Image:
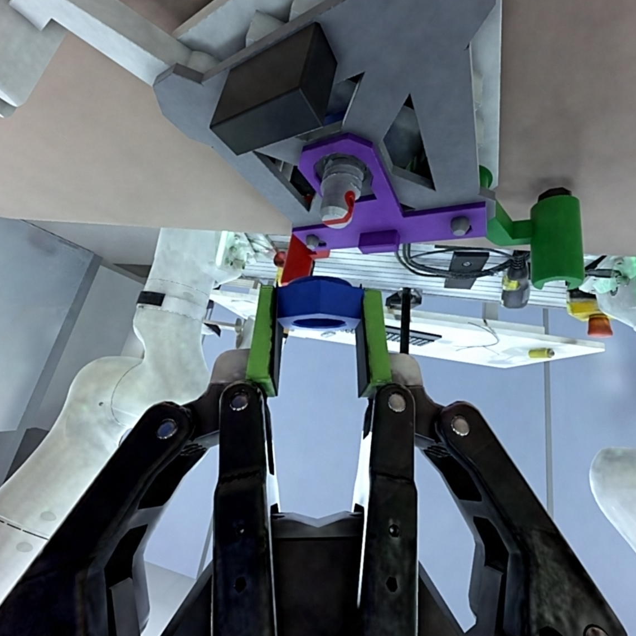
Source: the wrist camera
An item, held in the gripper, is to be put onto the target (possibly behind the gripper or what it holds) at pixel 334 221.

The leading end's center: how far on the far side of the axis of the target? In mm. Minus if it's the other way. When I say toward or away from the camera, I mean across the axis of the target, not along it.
-9.3
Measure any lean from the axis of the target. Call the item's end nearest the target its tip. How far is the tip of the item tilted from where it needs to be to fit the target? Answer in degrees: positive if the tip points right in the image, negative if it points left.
-10°
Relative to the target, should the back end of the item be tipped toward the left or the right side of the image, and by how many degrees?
Toward the left side, 10 degrees
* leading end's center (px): (319, 286)
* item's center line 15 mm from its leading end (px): (319, 321)
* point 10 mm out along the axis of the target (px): (330, 240)
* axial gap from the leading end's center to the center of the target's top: 36.4 mm
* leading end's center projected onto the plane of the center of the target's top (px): (335, 210)
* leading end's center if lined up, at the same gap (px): (320, 292)
